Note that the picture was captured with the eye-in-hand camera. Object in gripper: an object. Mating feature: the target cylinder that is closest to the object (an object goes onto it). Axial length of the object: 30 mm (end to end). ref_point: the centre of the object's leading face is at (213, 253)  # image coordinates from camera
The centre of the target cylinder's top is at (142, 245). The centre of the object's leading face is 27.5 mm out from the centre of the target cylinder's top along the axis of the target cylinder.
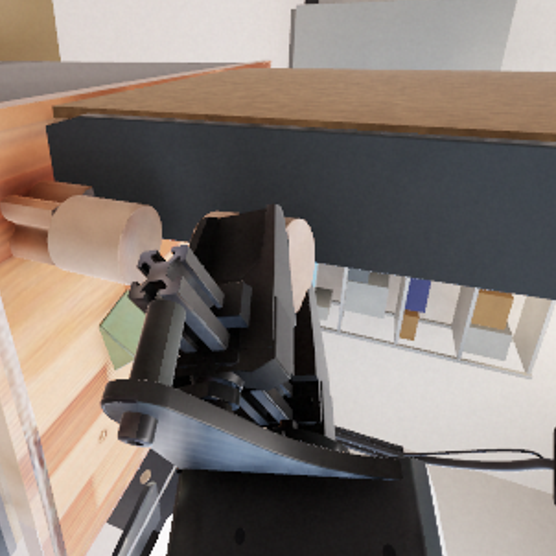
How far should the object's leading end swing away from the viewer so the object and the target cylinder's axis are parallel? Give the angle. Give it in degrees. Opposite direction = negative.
-15

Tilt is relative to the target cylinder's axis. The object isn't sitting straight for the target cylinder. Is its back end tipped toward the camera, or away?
Toward

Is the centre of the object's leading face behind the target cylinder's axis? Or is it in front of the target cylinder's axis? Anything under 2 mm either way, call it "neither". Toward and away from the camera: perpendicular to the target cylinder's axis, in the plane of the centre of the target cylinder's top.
neither

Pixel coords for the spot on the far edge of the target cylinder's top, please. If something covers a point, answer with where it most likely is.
(161, 248)

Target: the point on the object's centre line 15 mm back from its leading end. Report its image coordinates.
(252, 260)

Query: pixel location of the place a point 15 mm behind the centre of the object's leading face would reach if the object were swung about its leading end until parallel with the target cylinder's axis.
(256, 261)

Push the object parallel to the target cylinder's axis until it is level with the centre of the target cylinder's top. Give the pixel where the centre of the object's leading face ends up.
(143, 240)
